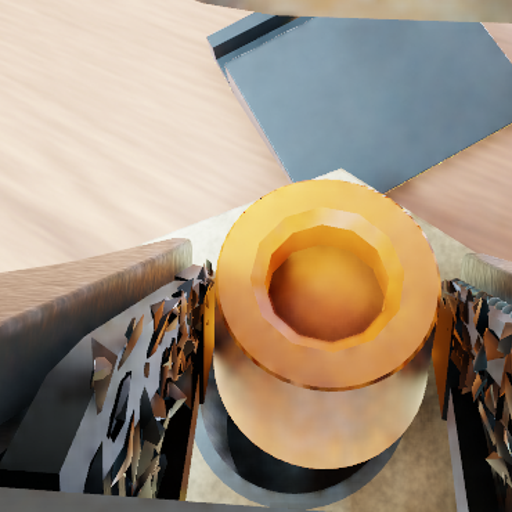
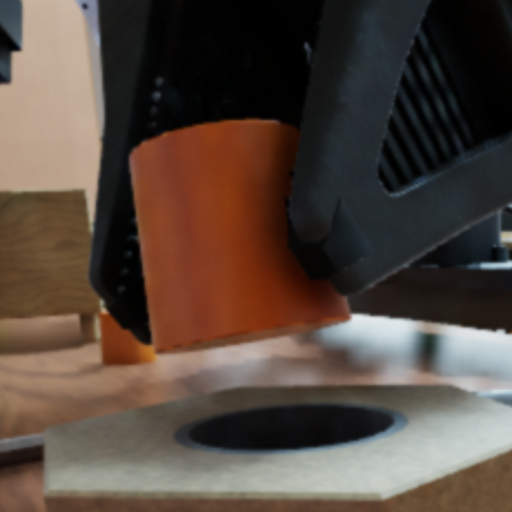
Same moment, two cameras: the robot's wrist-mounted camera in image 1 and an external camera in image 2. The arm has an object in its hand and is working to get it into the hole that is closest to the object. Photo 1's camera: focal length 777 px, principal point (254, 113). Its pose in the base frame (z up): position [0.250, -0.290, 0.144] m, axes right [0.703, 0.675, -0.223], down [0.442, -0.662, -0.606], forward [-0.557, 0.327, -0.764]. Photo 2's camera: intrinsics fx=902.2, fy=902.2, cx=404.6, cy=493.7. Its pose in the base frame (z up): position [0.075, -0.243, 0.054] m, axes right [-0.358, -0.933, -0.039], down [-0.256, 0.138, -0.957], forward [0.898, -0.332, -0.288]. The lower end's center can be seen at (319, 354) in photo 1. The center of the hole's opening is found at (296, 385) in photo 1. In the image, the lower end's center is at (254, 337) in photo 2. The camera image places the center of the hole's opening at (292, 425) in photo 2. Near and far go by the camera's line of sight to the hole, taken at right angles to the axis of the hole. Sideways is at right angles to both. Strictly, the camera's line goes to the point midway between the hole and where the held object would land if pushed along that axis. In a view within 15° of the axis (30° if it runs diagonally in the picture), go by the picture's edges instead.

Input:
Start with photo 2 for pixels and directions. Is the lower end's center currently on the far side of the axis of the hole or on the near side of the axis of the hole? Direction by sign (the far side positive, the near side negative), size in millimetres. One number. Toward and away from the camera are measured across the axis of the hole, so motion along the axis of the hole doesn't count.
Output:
4

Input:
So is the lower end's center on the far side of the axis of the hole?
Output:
Yes

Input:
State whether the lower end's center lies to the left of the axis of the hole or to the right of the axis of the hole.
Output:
Left

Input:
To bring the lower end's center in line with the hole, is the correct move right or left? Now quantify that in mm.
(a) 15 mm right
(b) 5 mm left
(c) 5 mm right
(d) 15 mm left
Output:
c

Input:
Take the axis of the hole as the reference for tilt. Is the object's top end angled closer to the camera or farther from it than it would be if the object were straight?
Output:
It's angled farther from the camera.

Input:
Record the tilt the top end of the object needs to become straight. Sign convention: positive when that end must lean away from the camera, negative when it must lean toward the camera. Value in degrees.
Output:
-9°
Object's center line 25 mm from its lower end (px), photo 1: (326, 285)
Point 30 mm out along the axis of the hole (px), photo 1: (252, 304)
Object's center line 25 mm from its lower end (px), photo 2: (220, 167)
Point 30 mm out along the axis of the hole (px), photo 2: (276, 219)
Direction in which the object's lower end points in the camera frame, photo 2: [0.18, 0.97, 0.15]
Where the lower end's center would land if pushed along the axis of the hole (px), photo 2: (262, 422)
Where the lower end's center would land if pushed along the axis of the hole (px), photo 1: (333, 386)
